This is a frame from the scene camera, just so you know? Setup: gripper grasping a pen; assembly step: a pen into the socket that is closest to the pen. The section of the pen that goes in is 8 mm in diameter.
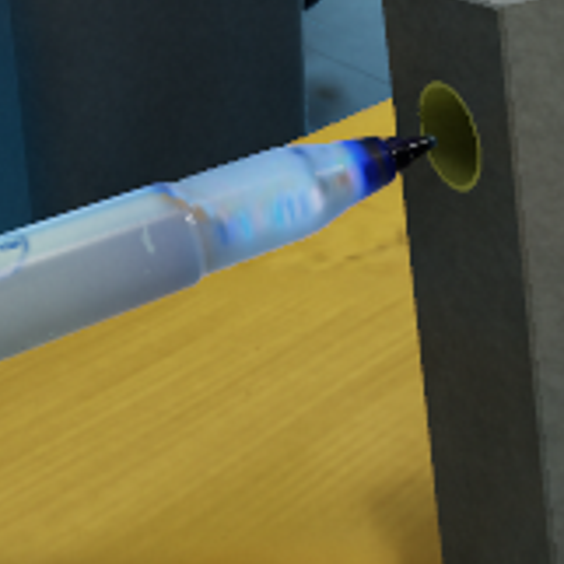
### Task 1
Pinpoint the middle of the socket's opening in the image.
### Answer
(448, 136)
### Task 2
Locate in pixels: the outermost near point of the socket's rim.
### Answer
(473, 129)
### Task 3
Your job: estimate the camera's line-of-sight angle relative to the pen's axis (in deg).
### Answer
65.0
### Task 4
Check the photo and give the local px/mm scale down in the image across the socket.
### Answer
10.2
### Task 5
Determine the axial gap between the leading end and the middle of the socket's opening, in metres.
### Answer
0.002
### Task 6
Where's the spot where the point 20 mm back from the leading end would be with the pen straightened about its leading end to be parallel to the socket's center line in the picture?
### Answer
(255, 187)
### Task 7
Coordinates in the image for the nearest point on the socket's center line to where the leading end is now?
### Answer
(435, 139)
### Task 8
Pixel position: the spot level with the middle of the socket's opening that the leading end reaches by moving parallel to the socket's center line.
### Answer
(449, 136)
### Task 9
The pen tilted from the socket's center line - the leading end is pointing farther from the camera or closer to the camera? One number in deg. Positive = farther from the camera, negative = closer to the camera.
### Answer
-3.2
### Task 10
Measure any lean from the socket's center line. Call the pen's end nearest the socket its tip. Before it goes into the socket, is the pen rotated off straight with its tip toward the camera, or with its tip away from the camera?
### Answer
It's rotated with its tip toward the camera.
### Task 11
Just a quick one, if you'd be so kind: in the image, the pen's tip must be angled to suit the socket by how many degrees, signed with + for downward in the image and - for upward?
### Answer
+4.7°
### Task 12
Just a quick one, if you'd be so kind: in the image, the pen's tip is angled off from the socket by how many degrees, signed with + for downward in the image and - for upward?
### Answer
-4.7°
